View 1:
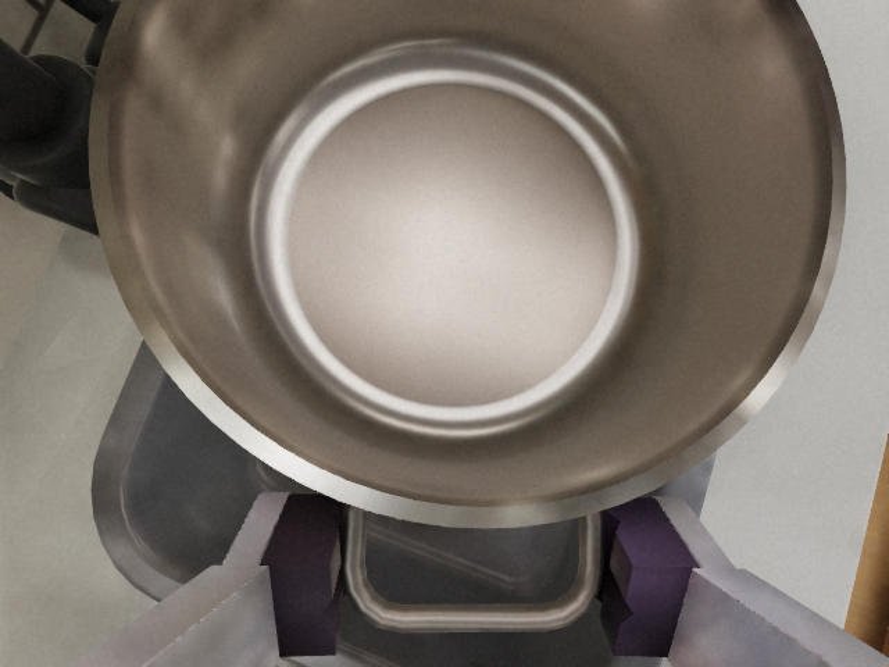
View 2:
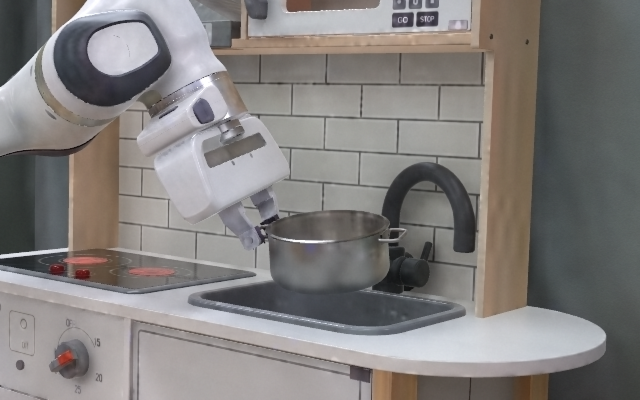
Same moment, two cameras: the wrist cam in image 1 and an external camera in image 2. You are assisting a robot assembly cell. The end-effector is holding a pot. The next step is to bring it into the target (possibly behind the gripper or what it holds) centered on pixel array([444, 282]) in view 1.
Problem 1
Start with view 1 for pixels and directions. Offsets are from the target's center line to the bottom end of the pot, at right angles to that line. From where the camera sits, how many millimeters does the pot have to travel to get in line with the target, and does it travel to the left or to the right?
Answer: 6.4 mm, to the left

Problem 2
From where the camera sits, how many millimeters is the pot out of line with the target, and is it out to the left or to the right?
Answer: 6.4 mm, to the right

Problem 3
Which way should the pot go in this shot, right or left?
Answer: It should go left.

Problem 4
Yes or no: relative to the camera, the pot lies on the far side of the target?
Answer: Yes

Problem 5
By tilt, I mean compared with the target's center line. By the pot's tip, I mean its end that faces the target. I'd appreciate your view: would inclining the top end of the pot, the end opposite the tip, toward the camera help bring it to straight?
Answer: No

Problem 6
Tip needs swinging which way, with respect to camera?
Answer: Toward the camera.

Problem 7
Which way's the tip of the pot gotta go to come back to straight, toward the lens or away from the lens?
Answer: Toward

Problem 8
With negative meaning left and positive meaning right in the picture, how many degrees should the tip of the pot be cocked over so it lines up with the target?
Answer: 9°

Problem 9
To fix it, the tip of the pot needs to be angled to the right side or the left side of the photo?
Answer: It needs to be angled to the right side.

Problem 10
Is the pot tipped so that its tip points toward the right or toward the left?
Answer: Its tip points toward the left.
